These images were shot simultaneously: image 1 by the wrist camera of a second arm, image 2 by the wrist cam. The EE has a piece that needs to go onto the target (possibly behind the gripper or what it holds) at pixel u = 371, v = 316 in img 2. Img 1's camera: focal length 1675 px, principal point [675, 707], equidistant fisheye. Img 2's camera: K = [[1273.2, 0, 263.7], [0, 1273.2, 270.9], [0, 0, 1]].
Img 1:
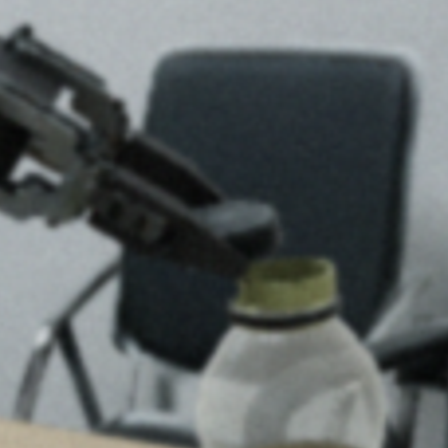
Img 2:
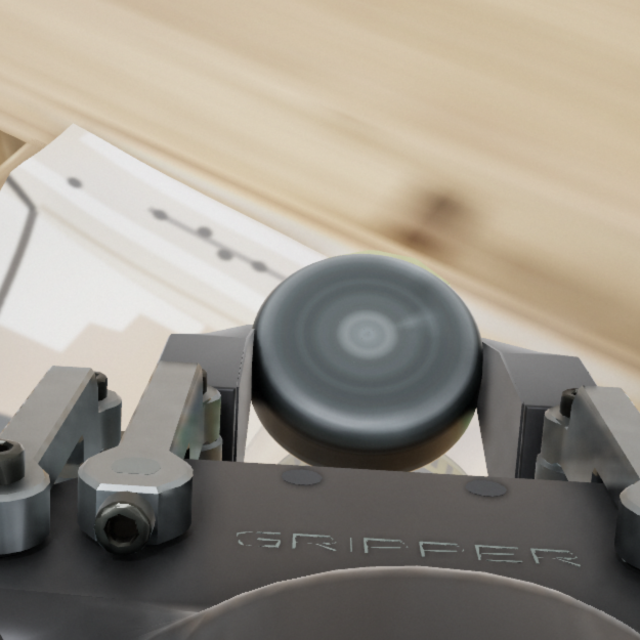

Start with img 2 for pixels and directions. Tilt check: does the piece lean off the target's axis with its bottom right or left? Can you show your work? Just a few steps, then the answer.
Bottom at [362, 378]
10 mm back along its center line: [366, 346]
If it were straight, that would be at [363, 343]
The difference has a component of 3.2 px right
At about 5.84 px/mm, that's 3.2 / 5.84 = 0.5 mm
Its top leans asin(0.5 / 10) = 3° that way, so its bottom points left
So: left
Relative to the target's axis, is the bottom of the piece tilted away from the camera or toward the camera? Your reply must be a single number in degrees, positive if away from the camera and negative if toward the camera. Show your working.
If it were straight, the piece would be seen about 37° from end-on
It's seen about 34° from end-on
Its top leans 37 - 34 = 3° toward the camera, so its bottom points away from the camera
So: +3
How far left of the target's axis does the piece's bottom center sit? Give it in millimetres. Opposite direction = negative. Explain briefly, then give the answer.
Bottom at [362, 378], target at [371, 316]
Gap along the axis ≈ 8.9 mm
Pushed straight on, it lands at [362, 408]
Its miss has a component of 8.1 px left
Scale that way ≈ 5.32 px/mm
Offset = 8.1 / 5.32 = 1.5 mm
So: +1.5
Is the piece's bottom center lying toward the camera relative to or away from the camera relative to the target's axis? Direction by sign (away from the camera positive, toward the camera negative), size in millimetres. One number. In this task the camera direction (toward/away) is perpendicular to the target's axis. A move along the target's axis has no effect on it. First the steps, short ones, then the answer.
Img 2: bottom at [362, 378], target at [371, 316]
Img 1: bottom at [226, 250], target at [286, 271]
Let g be the gap along the axis, d the offset away from img 2's camera, and s the offset to the right in img 2
s ≈ -1.5 mm
In img 2 it looks -11.1 mm out along the axis: 0.64 g + 0.77 d = -11.1
In img 1 it looks 9.2 mm out along the axis: 0.96 g - 0.01 d - 0.28 s = 9.2
Solving: g = 8.9 mm, d = -21.8 mm
So: -21.8
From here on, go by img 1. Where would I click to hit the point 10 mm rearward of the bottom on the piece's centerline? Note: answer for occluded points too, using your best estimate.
[222, 225]
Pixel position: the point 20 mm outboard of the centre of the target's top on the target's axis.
[283, 218]
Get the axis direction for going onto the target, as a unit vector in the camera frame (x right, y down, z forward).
[-0.03, 0.86, 0.52]
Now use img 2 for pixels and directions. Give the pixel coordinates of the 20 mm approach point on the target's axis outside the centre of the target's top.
[372, 246]
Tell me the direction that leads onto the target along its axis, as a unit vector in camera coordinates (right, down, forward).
[0.05, 0.67, 0.74]
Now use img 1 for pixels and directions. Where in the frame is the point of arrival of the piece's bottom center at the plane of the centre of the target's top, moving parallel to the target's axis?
[227, 274]
